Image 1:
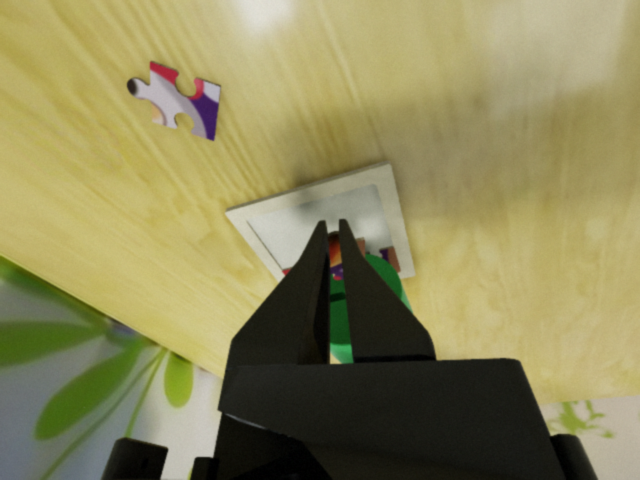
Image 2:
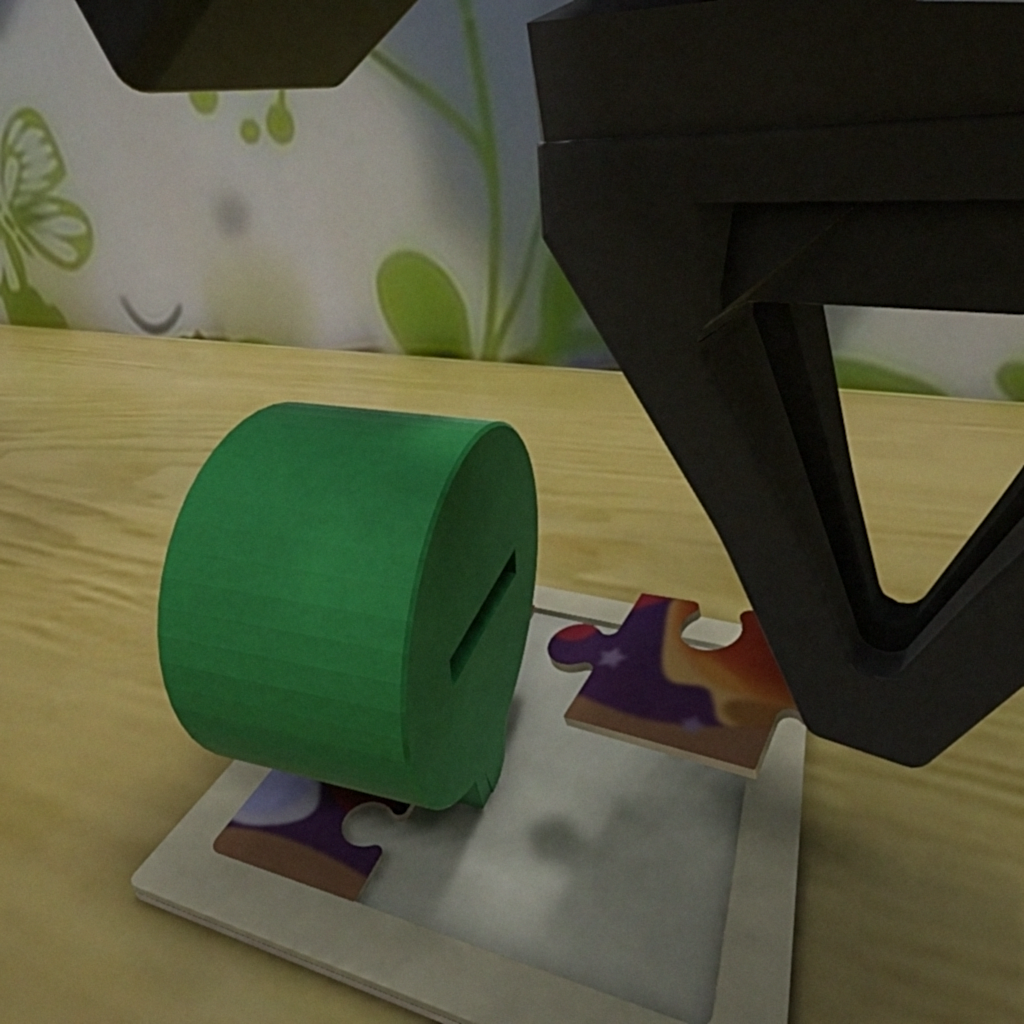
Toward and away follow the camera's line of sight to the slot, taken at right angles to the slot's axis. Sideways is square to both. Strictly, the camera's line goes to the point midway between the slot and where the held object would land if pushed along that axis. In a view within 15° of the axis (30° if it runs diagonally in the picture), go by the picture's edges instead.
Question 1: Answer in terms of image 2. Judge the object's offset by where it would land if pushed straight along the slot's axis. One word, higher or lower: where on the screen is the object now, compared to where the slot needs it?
lower
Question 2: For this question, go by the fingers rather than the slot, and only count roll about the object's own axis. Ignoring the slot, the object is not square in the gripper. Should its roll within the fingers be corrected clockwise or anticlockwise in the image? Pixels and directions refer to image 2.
Clockwise
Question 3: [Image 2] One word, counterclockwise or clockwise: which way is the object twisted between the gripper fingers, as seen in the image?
counterclockwise
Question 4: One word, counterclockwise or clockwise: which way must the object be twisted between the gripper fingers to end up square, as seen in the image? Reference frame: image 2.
clockwise
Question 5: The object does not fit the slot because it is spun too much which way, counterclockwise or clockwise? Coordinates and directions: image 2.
counterclockwise
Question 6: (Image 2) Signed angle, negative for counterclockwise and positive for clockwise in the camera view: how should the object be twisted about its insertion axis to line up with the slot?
8°
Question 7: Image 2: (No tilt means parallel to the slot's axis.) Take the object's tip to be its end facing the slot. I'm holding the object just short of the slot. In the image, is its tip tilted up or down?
Up
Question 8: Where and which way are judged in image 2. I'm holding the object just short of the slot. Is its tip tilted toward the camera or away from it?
Away from the camera.
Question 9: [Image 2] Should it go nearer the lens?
Yes
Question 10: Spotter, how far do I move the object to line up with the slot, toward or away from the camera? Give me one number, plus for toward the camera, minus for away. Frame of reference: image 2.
+3.2 mm
